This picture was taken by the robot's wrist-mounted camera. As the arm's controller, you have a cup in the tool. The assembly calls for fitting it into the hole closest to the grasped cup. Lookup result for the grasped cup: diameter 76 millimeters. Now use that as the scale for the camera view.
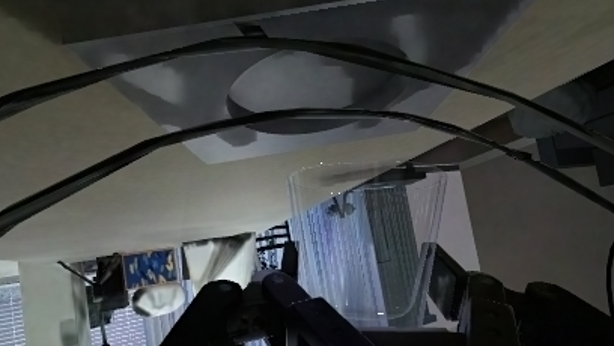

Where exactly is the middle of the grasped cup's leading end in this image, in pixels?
[363, 180]
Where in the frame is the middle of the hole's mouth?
[318, 99]
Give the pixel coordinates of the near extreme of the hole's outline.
[302, 43]
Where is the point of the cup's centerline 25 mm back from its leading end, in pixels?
[362, 231]
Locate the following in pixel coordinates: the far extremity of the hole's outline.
[327, 130]
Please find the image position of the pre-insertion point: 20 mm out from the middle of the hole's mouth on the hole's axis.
[326, 143]
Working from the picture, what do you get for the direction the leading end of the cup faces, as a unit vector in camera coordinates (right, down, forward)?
[0.02, -1.00, 0.07]
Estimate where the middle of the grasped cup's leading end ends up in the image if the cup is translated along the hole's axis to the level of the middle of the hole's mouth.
[351, 113]
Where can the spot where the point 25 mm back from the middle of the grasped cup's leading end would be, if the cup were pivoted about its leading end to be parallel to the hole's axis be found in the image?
[372, 230]
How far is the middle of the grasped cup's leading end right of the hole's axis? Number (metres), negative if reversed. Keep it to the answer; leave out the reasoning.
0.014
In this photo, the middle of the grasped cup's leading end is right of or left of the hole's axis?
right
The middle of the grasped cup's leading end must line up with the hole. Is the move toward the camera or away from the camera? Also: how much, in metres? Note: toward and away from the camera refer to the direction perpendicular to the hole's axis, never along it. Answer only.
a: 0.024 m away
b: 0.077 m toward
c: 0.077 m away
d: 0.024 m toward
d
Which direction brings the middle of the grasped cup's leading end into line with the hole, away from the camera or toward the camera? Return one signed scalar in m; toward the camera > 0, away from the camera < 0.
0.024
